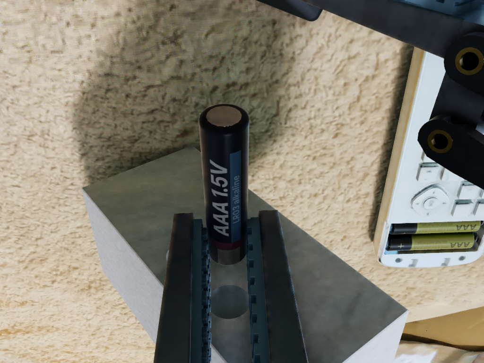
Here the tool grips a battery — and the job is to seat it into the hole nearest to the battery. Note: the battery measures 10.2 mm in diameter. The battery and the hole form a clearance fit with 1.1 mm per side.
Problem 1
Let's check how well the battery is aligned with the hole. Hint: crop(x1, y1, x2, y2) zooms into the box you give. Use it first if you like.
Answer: crop(70, 83, 350, 363)
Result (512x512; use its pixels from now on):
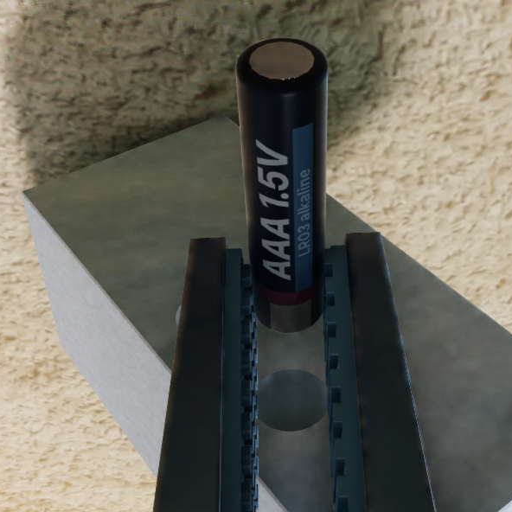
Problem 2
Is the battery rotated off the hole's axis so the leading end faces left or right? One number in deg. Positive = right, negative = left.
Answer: 0
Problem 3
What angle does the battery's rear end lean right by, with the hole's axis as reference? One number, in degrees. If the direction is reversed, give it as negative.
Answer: 0
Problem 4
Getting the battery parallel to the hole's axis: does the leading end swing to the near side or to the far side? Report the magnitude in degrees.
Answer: near side, 7°
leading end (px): [288, 311]
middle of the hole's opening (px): [290, 399]
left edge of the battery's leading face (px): [254, 312]
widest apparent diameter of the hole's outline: 78 px
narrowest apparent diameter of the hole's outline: 61 px
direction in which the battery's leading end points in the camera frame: [0.00, 0.73, 0.68]
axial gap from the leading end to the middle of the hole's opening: 19.3 mm
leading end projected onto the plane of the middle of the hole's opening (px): [291, 398]
